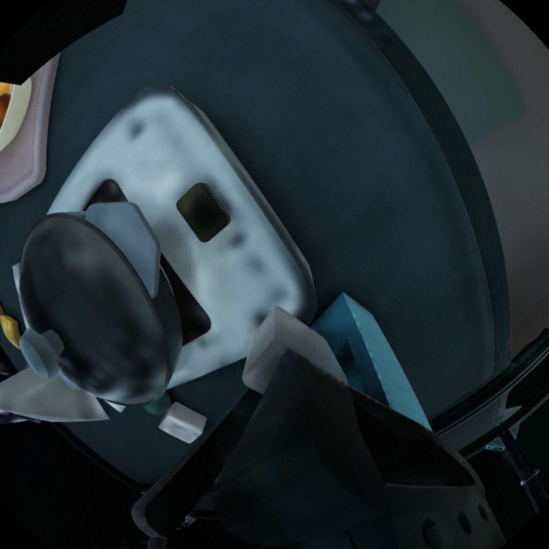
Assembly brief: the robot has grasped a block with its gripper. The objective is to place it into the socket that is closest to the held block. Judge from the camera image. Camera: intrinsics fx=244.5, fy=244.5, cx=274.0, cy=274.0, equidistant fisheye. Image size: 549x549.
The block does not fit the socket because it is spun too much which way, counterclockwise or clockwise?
counterclockwise

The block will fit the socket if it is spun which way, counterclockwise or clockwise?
clockwise

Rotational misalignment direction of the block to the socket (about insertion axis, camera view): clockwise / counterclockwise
counterclockwise

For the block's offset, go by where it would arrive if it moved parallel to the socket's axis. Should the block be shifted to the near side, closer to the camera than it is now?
Yes

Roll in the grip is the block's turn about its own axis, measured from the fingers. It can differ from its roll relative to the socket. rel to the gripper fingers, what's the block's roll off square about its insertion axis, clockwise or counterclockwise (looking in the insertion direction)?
counterclockwise

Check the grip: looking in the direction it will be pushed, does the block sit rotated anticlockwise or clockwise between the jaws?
It sits rotated anticlockwise between the jaws.

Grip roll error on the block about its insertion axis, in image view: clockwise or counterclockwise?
counterclockwise

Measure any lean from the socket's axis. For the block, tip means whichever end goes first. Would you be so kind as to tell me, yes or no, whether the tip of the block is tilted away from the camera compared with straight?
Yes

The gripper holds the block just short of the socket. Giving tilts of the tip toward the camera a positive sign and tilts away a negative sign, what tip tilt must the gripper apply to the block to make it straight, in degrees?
+2°

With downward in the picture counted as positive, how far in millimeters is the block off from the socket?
+1.7 mm
